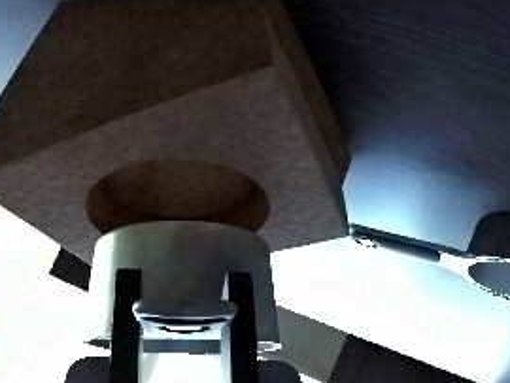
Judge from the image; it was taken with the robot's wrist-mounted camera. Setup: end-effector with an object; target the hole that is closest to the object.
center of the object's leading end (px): (182, 247)
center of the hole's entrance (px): (177, 214)
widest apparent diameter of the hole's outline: 184 px
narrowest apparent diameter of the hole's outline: 96 px
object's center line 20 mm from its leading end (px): (181, 291)
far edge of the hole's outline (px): (177, 254)
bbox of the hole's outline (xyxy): [85, 158, 270, 254]
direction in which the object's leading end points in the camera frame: [0.03, -0.95, 0.30]
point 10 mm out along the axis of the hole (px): (177, 233)
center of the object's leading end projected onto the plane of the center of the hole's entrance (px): (182, 222)
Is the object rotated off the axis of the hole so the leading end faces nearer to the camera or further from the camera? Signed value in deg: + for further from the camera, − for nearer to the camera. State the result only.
-11
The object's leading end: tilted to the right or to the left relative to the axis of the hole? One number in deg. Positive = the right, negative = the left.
0
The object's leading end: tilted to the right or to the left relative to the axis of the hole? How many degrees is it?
0°
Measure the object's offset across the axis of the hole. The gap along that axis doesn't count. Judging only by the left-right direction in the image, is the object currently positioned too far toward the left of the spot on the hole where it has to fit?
No
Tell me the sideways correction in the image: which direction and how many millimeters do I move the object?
Left, 2 mm
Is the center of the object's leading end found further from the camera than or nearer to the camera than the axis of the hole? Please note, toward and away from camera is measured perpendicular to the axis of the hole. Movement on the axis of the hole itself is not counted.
further
